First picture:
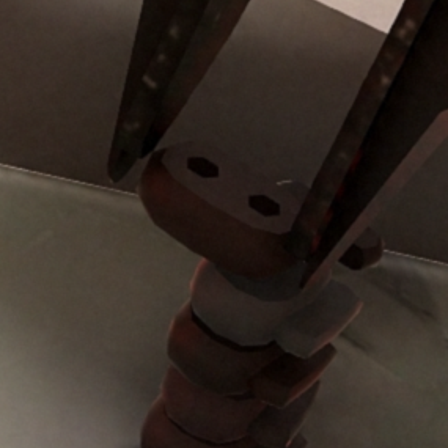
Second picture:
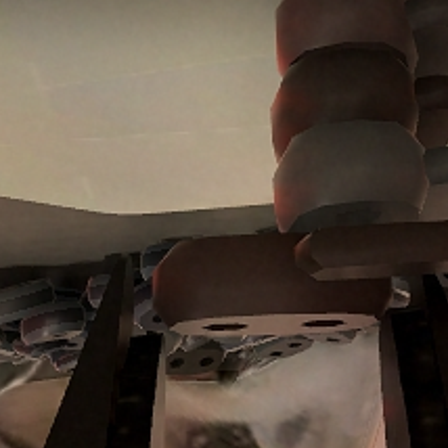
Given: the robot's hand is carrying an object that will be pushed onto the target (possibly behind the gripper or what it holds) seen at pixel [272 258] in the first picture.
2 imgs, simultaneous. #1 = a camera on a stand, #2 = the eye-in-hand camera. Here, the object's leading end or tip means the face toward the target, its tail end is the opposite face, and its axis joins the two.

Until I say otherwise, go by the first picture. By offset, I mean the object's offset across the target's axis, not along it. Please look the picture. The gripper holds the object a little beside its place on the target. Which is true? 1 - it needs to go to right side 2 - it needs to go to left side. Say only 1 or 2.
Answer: 1
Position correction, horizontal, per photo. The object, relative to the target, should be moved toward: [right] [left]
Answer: Right
